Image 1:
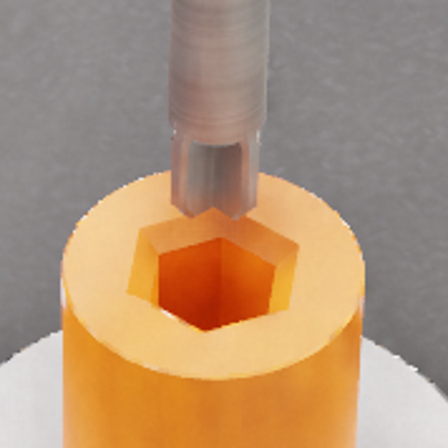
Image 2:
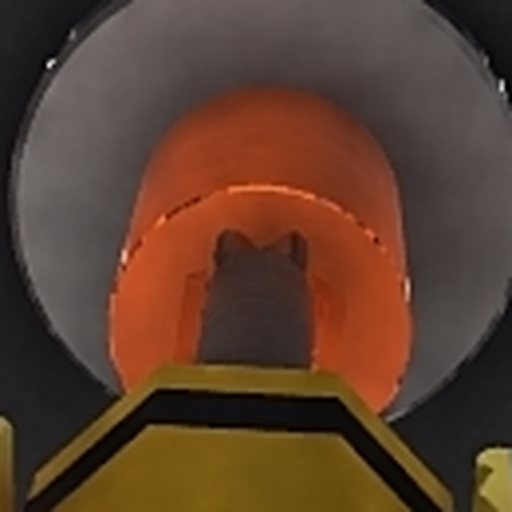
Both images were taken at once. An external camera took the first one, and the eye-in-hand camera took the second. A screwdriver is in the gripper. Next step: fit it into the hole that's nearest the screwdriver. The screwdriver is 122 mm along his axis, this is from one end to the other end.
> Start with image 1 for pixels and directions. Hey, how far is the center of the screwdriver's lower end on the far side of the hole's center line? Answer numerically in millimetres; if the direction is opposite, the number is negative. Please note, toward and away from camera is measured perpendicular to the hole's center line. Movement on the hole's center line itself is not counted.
+7
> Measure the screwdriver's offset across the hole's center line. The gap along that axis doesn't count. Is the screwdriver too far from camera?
Yes
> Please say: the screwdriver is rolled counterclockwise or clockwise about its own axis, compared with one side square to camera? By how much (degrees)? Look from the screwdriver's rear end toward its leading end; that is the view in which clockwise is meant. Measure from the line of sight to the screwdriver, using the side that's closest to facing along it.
0°
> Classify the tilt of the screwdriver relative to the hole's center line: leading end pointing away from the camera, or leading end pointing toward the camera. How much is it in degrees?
6° toward
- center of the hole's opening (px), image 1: (213, 268)
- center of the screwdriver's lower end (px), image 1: (214, 200)
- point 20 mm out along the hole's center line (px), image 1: (217, 111)
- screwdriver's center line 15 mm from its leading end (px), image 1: (218, 71)
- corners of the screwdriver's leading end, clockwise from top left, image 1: (174, 174), (255, 177), (253, 226), (172, 224)
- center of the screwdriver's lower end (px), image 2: (261, 268)
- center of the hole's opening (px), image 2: (260, 331)
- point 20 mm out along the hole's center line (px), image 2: (252, 428)
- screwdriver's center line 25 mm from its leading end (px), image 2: (254, 353)
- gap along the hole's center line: 2 mm
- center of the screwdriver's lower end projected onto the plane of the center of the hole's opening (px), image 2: (261, 259)
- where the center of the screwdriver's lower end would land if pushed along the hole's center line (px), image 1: (213, 216)
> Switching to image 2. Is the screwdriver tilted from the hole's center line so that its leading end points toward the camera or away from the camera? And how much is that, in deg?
6° away
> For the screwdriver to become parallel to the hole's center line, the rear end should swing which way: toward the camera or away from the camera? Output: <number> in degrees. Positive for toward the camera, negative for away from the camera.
-6
